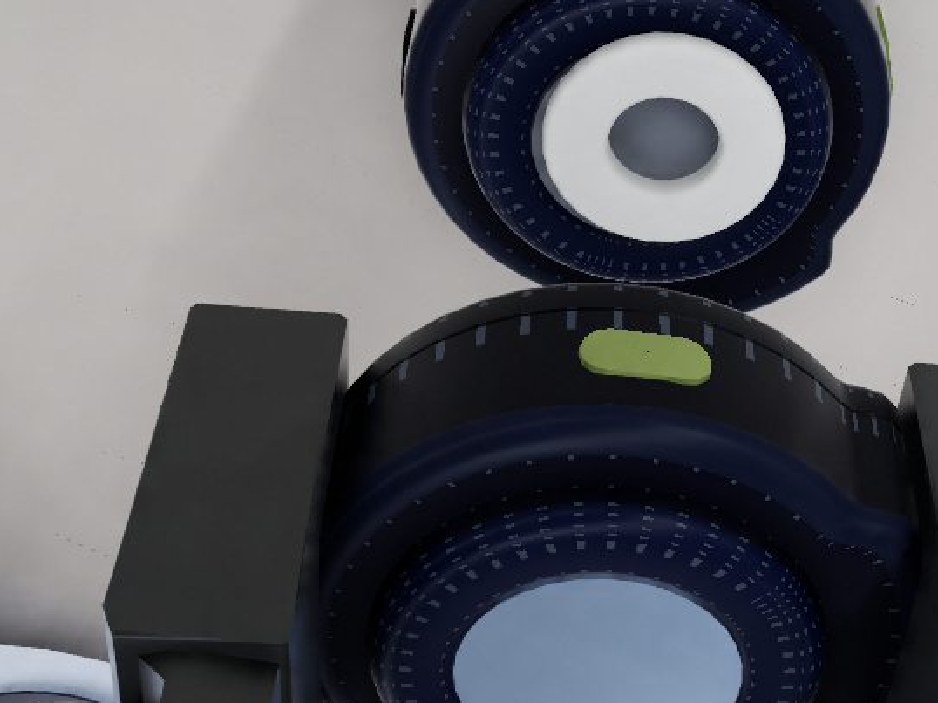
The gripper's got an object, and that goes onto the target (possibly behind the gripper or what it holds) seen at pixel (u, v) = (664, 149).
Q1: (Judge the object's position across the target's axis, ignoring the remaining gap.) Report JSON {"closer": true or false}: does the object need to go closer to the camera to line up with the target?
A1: {"closer": true}

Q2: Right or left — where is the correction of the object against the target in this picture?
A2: Right

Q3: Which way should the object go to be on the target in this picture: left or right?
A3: right
